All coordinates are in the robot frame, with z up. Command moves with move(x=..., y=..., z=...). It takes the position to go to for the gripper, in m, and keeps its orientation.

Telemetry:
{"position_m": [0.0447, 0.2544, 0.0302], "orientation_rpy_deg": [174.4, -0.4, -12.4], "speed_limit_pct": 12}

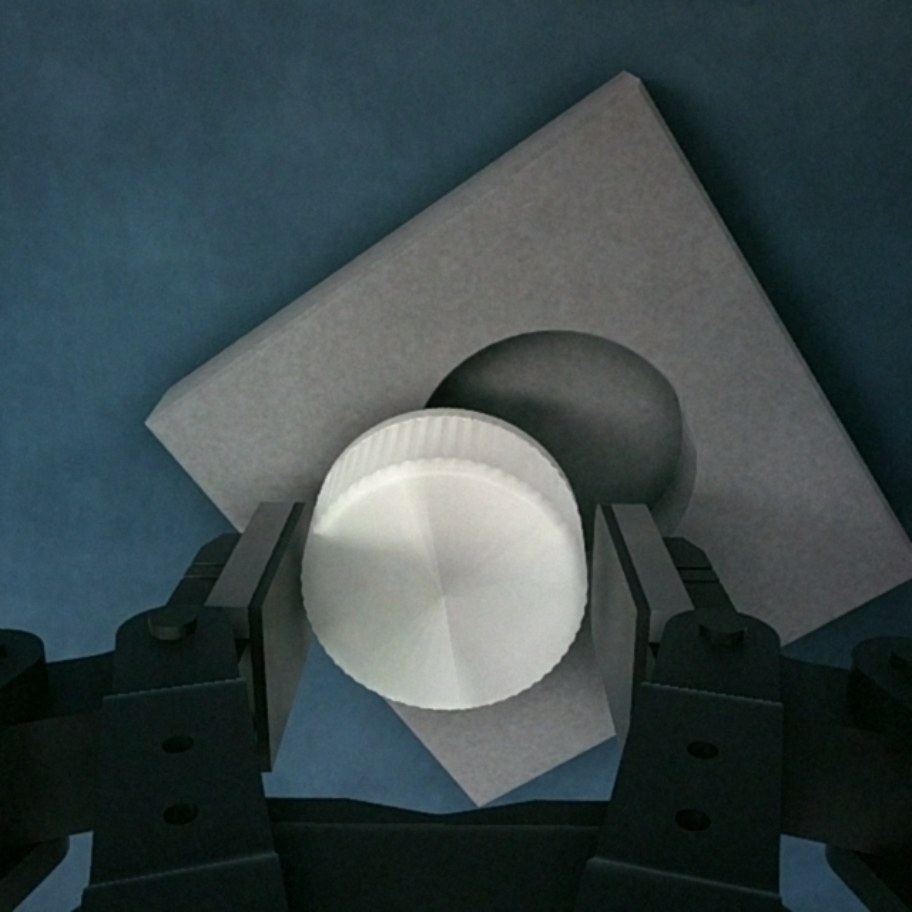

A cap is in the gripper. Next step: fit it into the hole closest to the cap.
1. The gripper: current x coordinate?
0.0447 m

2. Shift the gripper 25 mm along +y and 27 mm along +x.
move(x=0.0717, y=0.2794, z=0.0302)

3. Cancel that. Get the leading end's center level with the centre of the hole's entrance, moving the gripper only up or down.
move(x=0.0447, y=0.2544, z=0.0271)
